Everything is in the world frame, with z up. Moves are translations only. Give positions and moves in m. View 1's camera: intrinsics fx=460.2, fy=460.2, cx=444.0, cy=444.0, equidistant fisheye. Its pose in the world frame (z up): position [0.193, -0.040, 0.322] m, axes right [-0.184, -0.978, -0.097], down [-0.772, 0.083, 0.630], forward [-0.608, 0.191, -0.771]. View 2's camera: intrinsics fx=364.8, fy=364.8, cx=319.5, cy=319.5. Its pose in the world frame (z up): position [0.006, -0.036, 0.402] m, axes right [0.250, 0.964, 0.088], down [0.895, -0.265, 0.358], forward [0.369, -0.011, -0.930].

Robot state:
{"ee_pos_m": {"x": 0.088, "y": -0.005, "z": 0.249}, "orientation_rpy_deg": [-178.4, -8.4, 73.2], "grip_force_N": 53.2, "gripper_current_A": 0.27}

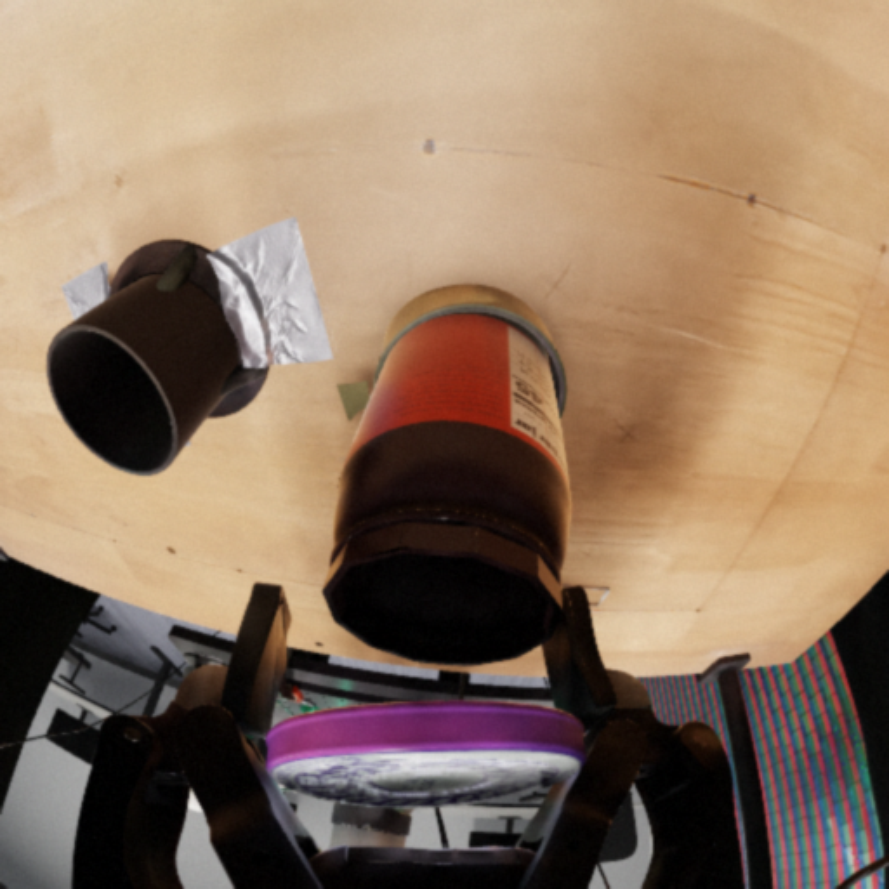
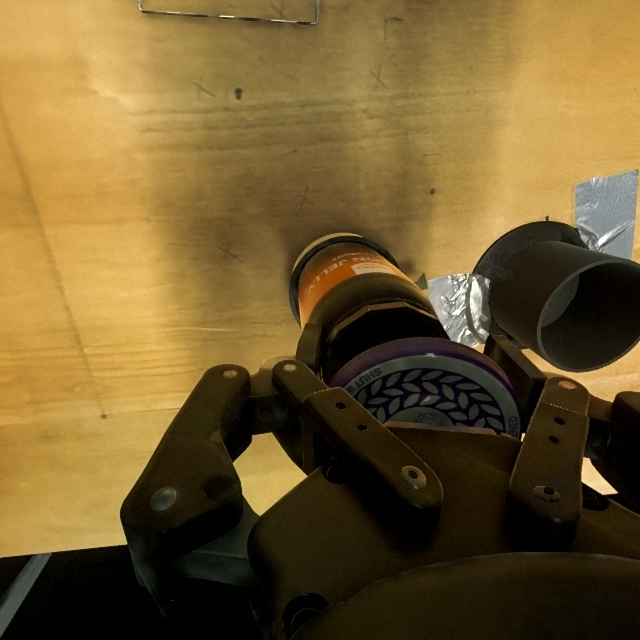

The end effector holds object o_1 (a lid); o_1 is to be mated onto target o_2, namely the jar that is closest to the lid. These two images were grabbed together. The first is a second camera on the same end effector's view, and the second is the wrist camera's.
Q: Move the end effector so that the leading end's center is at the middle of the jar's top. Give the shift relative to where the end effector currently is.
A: {"x": 0.000, "y": 0.001, "z": -0.035}

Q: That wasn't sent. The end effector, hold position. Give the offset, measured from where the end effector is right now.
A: {"x": 0.000, "y": 0.000, "z": 0.000}
